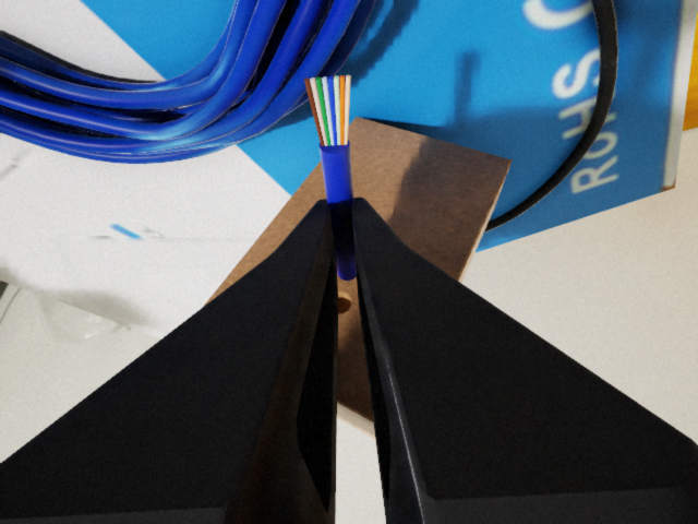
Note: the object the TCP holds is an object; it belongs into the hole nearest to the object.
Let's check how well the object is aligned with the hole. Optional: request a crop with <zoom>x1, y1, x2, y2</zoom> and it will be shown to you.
<zoom>270, 170, 440, 340</zoom>
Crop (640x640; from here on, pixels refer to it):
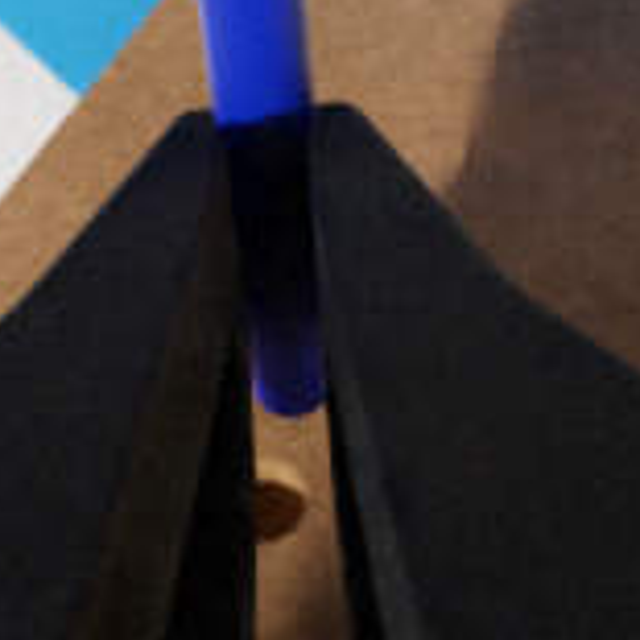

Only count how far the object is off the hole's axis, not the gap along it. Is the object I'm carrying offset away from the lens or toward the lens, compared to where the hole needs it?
It's offset away from the lens.

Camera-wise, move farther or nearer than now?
Nearer

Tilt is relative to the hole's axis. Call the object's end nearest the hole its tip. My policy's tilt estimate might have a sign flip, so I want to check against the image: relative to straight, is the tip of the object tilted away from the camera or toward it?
The tip is tilted toward the camera.

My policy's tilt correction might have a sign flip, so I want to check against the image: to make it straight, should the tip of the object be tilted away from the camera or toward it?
The tip should be tilted away from the camera.
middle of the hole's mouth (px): (259, 499)
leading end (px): (293, 384)
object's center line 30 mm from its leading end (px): (260, 78)
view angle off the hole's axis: 28°
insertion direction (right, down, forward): [0.07, 0.55, 0.83]
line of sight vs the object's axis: 36°
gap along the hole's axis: 14.4 mm
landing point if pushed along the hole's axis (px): (306, 475)
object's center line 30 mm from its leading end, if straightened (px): (254, 106)
